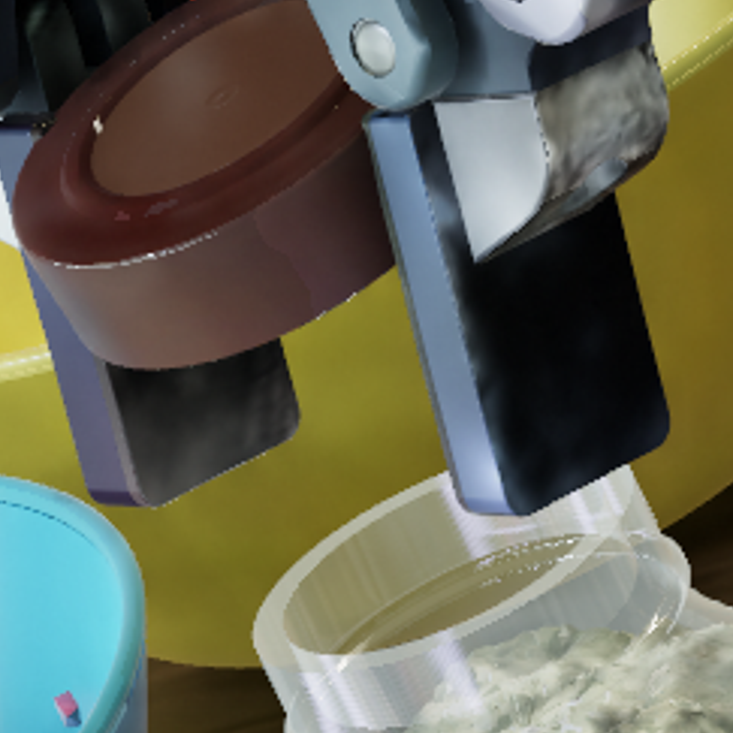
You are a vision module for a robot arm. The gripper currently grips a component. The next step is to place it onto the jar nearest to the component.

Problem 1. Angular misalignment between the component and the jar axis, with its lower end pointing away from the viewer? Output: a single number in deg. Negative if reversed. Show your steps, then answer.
Lower end at x=292, y=203
10 mm back along its center line: x=235, y=118
If it were straight, that would be at x=245, y=106
The difference has a component of 4.4 px toward the viewer
At about 3.55 px/mm, that's 4.4 / 3.55 = 1.2 mm
Its tail end leans asin(1.2 / 10) = 7° that way, so its lower end points away from the viewer
=> 7
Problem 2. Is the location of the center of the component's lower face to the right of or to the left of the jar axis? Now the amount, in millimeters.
right, 1.6 mm
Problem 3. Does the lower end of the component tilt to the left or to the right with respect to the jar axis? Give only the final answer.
right
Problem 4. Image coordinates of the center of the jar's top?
x=442, y=557
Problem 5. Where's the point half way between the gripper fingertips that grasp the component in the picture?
x=381, y=492
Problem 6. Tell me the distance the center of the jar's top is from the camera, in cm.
65.3 cm
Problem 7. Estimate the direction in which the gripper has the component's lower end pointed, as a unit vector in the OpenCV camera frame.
[0.47, 0.73, 0.49]
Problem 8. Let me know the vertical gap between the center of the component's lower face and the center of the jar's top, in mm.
36.1 mm
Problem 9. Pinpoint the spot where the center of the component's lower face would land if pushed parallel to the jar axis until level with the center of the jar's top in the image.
x=454, y=541
